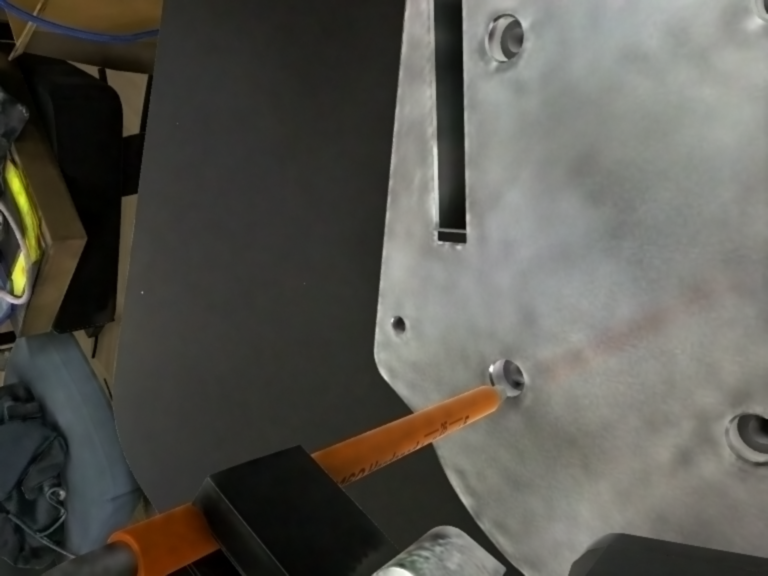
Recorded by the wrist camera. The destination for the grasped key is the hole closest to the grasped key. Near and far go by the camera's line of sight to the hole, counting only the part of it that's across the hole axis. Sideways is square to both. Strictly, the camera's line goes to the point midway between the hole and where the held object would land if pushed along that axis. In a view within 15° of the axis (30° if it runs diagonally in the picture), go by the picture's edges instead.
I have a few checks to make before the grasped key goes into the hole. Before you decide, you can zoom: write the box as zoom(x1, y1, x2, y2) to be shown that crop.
zoom(400, 310, 540, 450)
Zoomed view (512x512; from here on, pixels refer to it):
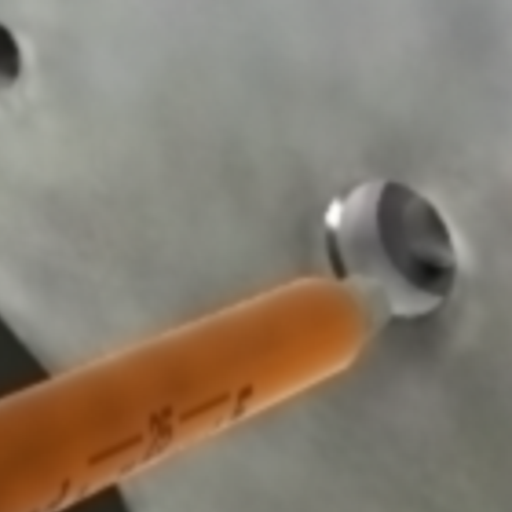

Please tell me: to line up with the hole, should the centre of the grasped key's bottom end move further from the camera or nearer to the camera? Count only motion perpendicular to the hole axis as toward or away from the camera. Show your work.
Leading end at (368, 302), hole at (389, 250)
Gap along the axis ≈ 3.3 mm
Pushed straight in, it lands at (391, 291)
Its miss has a component of 16.6 px further from the camera
Scale that way ≈ 9.16 px/mm
Offset = 16.6 / 9.16 = 1.8 mm
So: nearer

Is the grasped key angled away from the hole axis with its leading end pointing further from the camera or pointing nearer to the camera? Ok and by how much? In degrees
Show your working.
If it were straight, the grasped key would be seen about 40° from end-on
It's seen about 22° from end-on
Its rear end leans 40 - 22 = 18° nearer to the camera, so its leading end points further from the camera
So: 18 degrees further

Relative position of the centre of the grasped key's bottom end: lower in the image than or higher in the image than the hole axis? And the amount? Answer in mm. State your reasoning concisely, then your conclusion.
Leading end at (368, 302), hole at (389, 250)
Gap along the axis ≈ 3.3 mm
Pushed straight in, it lands at (391, 291)
Its miss has a component of 38.4 px toward the bottom of the picture
Scale that way ≈ 12.07 px/mm
Offset = 38.4 / 12.07 = 3.2 mm
So: 3.2 mm lower
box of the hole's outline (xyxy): [332, 182, 449, 318]
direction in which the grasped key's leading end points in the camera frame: [0.49, -0.02, 0.87]
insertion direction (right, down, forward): [0.70, -0.17, 0.69]
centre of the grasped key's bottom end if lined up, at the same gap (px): (366, 261)
